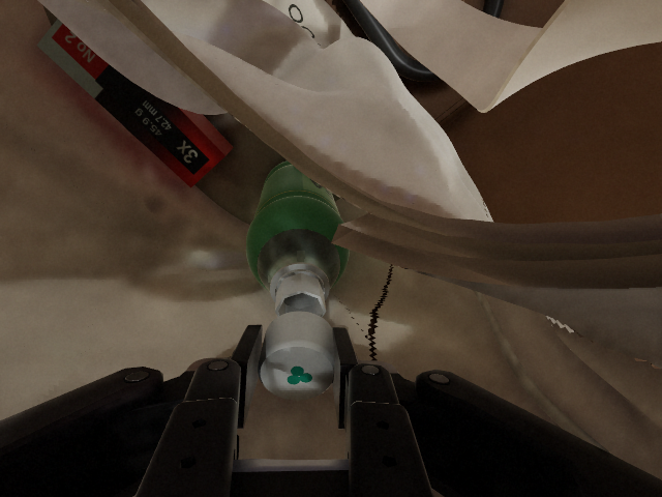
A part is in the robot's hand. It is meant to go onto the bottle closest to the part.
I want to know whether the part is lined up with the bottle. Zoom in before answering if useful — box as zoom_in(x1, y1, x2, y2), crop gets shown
zoom_in(210, 250, 360, 400)
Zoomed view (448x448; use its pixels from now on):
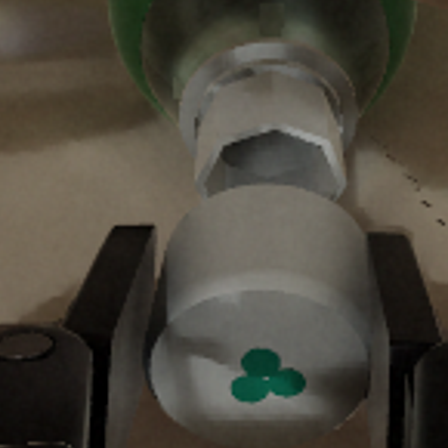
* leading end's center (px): [268, 269]
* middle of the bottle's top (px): [271, 184]
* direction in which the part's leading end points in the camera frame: [-0.03, -0.42, 0.90]
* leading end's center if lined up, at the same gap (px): [272, 270]
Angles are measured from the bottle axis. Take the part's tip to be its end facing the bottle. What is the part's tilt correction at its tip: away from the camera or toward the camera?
The tip needs 2° toward the camera.
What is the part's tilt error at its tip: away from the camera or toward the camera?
The tip is off by 2° away from the camera.
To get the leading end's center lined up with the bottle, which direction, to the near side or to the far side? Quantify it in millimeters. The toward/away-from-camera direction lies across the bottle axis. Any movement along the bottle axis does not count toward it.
0.3 mm to the far side
